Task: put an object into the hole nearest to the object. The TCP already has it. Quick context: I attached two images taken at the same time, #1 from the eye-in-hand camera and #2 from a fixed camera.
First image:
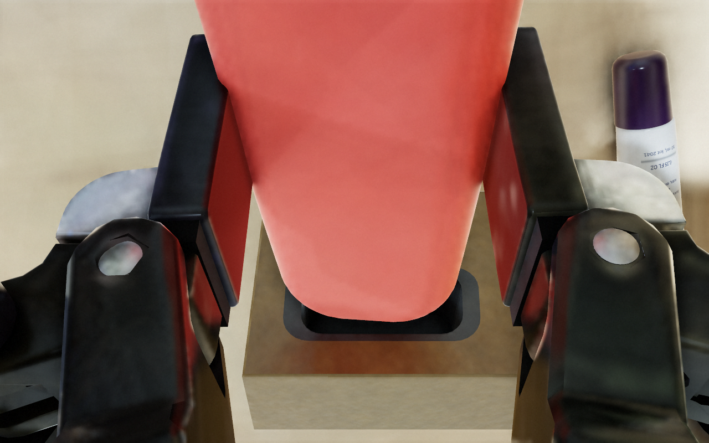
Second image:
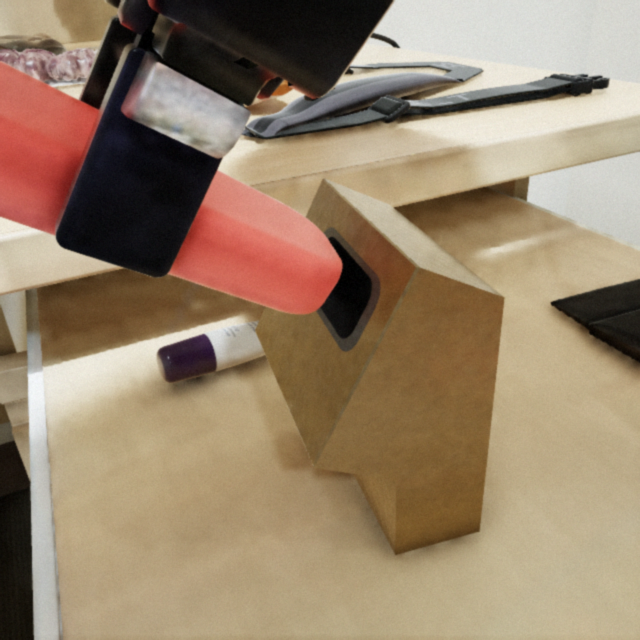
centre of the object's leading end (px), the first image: (371, 295)
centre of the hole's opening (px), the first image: (382, 301)
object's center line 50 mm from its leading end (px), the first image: (364, 140)
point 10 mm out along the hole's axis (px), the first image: (384, 275)
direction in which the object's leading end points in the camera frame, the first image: [0.04, 0.61, 0.79]
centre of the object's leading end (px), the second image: (323, 271)
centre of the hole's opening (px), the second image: (336, 283)
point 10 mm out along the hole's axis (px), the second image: (304, 273)
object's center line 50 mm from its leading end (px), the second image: (144, 195)
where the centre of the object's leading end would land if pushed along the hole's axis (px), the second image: (344, 278)
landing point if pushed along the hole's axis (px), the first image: (370, 312)

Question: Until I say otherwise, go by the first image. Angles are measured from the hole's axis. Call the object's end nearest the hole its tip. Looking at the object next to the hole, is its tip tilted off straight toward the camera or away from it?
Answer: Its tip is tilted off away from the camera.

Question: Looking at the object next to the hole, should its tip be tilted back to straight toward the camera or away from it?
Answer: Its tip should be tilted back toward the camera.

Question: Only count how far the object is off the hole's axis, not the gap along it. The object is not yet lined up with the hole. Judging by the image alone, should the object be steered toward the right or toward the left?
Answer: Toward the right

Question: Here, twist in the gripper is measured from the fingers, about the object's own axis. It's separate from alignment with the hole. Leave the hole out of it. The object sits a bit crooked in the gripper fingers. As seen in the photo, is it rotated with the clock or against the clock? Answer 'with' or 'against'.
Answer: with

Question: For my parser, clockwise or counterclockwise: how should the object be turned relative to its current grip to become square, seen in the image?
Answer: counterclockwise

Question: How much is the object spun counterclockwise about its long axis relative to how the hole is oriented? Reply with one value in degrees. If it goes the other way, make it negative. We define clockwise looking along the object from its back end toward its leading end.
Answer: -5.9

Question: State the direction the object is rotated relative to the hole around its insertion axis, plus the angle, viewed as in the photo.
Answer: clockwise, 5.9°

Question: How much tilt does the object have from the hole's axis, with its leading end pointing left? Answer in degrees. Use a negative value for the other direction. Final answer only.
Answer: -2.7

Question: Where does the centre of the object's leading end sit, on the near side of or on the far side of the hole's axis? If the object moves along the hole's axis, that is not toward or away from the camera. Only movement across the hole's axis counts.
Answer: near side

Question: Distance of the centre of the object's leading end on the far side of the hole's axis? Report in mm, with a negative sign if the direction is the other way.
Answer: -3.4
